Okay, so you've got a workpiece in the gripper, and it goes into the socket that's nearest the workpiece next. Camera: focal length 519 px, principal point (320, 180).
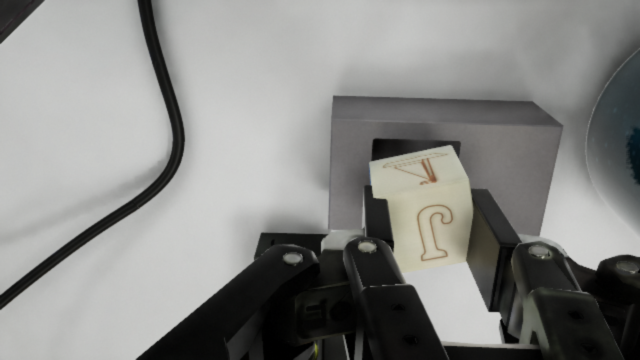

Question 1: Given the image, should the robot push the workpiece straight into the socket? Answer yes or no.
No. Roll the workpiece 15 deg clockwise, as seen from its back end. Then slide it straight in.
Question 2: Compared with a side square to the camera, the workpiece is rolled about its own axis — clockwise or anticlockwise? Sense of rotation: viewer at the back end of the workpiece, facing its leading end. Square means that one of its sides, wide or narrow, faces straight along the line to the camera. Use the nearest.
clockwise
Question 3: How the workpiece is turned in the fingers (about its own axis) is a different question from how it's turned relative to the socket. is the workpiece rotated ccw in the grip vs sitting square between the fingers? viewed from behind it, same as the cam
yes
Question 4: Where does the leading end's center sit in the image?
(416, 189)
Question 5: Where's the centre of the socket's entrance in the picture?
(412, 179)
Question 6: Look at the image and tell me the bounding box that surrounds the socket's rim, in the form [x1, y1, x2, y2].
[367, 138, 461, 218]
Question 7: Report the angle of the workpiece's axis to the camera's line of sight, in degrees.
27
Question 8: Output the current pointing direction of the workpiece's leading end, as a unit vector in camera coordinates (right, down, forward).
[0.05, -0.42, 0.91]
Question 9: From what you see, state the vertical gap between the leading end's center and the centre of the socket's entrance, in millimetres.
8
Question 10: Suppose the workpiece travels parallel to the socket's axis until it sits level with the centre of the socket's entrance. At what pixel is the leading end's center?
(413, 180)
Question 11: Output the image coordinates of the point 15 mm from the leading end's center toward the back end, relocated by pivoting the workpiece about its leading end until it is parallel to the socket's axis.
(421, 207)
